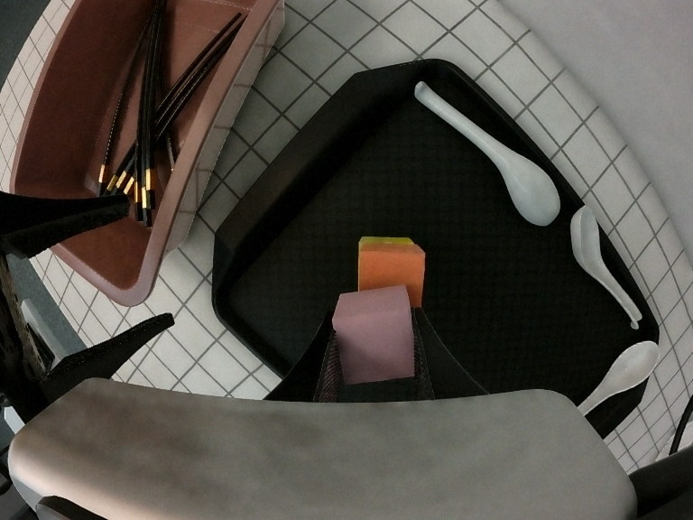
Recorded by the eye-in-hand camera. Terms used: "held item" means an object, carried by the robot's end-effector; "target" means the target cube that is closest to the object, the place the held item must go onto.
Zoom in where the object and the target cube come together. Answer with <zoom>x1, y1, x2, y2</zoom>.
<zoom>200, 160, 440, 400</zoom>
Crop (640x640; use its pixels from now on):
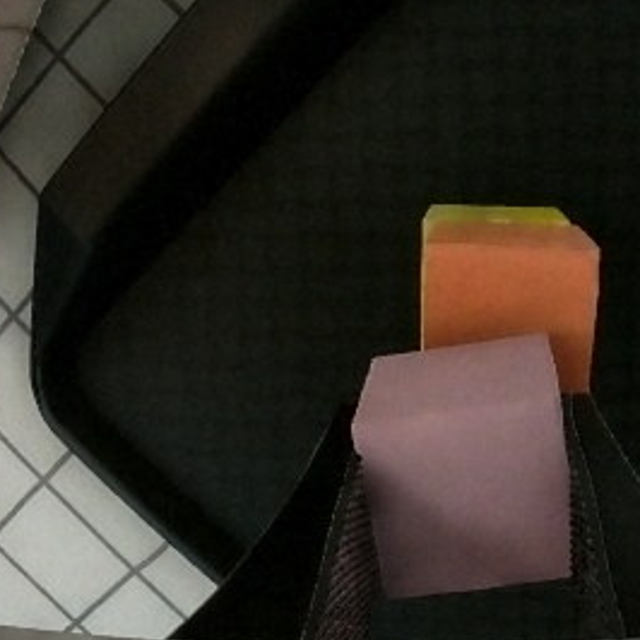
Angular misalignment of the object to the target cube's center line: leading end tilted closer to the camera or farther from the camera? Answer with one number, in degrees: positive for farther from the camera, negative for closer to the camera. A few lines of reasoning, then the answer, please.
Leading end at (471, 424)
30 mm back along its center line: (470, 495)
If it were straight, that would be at (468, 484)
The difference has a component of 11.2 px farther from the camera
At about 5.44 px/mm, that's 11.2 / 5.44 = 2.1 mm
Its tail end leans asin(2.1 / 30) = 4° that way, so its leading end points closer to the camera
Final answer: -4
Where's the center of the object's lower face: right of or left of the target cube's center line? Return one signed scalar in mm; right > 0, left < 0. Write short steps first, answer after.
Leading end at (471, 424), target cube at (509, 331)
Gap along the axis ≈ 3.7 mm
Pushed straight on, it lands at (471, 418)
Its miss has a component of 39.9 px left
Scale that way ≈ 5.02 px/mm
Offset = 39.9 / 5.02 = 7.9 mm
Final answer: -7.9
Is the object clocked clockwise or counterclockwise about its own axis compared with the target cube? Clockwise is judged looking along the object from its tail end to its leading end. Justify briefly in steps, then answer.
Across its leading end, its midline runs from (386, 435) to (556, 412)
Matched to the target cube, that would run from (385, 421) to (557, 426)
So it's rolled about 11° counterclockwise
Final answer: Counterclockwise
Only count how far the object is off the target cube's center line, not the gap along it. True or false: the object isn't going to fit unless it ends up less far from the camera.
True
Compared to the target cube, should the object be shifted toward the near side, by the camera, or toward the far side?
Toward the near side, 17.8 mm.
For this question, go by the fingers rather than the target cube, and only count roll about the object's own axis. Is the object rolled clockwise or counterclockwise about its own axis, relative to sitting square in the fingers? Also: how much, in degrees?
6° counterclockwise
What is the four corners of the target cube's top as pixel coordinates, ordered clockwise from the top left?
(423, 241), (601, 246), (590, 417), (420, 412)
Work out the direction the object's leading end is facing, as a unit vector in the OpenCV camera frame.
[0.09, -0.23, 0.97]
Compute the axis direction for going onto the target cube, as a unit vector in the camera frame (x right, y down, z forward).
[0.10, -0.17, 0.98]
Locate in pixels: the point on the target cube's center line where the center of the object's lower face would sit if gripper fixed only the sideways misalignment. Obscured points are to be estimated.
(510, 336)
